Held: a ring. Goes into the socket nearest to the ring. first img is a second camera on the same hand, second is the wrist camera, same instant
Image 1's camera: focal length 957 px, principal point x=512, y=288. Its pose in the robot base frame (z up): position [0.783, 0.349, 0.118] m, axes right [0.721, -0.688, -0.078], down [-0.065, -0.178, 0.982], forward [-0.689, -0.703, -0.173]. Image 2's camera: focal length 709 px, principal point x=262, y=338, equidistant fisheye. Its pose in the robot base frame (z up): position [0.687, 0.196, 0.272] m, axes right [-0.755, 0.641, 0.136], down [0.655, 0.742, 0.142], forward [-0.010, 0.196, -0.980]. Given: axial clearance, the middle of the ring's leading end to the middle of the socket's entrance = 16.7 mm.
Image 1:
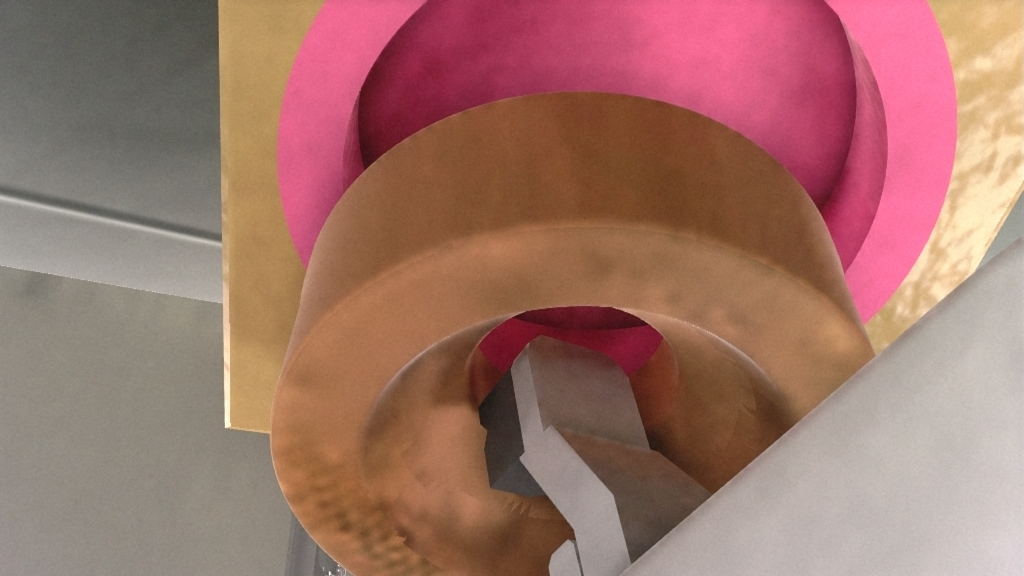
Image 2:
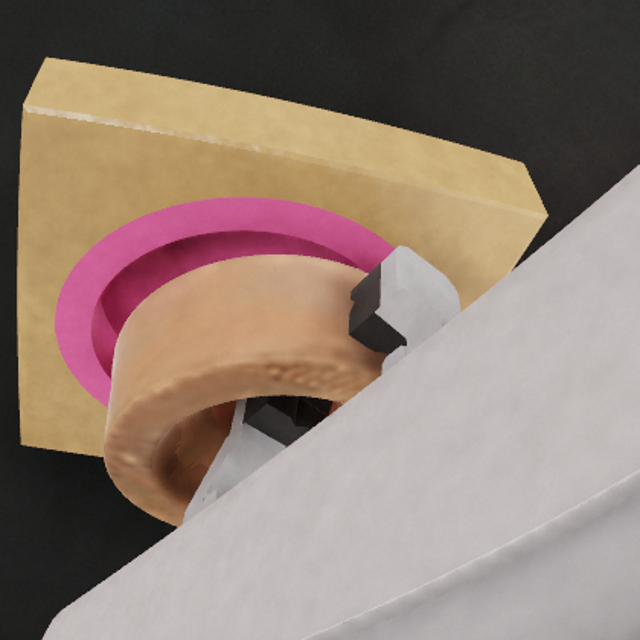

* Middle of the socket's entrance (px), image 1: x=611, y=199
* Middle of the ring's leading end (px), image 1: x=569, y=322
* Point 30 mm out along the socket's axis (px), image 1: x=626, y=321
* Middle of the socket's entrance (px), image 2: x=242, y=346
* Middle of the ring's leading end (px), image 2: x=272, y=368
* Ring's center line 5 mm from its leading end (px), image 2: x=272, y=384
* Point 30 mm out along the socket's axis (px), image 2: x=242, y=436
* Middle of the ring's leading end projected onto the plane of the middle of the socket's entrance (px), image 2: x=270, y=319
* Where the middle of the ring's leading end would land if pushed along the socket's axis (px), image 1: x=565, y=257
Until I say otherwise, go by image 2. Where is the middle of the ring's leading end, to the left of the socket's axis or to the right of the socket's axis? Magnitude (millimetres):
Right, 7.8 mm
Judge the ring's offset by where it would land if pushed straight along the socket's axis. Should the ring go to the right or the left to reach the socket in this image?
The left
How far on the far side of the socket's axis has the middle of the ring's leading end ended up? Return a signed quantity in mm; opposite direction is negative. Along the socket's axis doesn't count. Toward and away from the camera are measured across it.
-10.8
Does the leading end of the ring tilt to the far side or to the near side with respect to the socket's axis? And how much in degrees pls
Far side, 1°
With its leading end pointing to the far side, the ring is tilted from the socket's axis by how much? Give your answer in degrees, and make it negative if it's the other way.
1
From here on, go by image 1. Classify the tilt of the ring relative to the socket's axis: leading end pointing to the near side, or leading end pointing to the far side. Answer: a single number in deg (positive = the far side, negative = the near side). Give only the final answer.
-1
